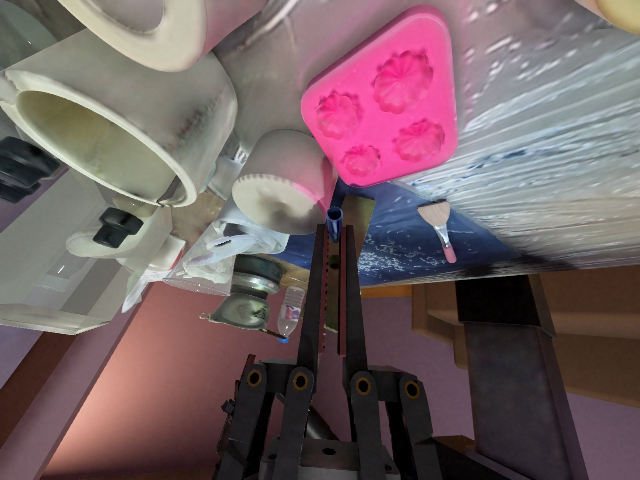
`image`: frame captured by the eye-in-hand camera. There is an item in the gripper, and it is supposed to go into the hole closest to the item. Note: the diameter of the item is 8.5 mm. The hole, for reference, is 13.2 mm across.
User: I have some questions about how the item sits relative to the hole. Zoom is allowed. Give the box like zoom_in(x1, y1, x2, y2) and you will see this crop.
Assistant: zoom_in(260, 190, 360, 290)
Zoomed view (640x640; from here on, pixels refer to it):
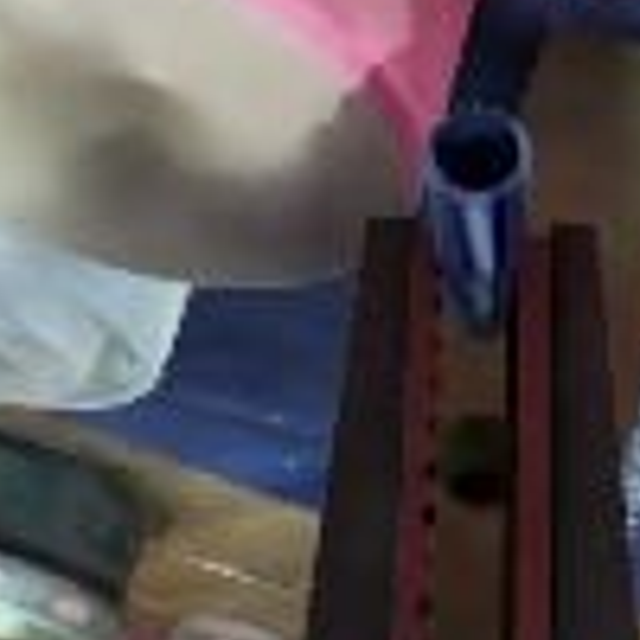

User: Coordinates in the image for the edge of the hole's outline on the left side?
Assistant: x=431, y=458

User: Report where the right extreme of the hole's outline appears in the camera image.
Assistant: x=534, y=462

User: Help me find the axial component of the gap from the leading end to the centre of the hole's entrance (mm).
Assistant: 32.4 mm

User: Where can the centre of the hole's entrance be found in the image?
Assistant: x=482, y=460

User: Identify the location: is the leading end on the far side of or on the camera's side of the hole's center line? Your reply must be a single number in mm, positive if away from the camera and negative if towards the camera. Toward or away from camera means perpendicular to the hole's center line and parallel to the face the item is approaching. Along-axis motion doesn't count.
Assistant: 4.4

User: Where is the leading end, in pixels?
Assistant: x=483, y=316

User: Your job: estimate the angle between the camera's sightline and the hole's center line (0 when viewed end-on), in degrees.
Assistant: 21°

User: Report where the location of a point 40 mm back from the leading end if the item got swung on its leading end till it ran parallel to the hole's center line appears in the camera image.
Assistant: x=489, y=94

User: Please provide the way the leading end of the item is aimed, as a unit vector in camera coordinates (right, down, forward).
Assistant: [0.09, 0.33, 0.94]

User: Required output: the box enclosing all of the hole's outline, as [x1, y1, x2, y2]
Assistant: [432, 413, 533, 508]

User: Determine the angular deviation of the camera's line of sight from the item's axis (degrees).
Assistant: 19°

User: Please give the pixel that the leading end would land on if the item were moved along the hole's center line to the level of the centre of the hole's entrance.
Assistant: x=480, y=428

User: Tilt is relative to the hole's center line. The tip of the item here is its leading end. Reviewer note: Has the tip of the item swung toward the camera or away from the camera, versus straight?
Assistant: The tip has swung 8° away from the camera.
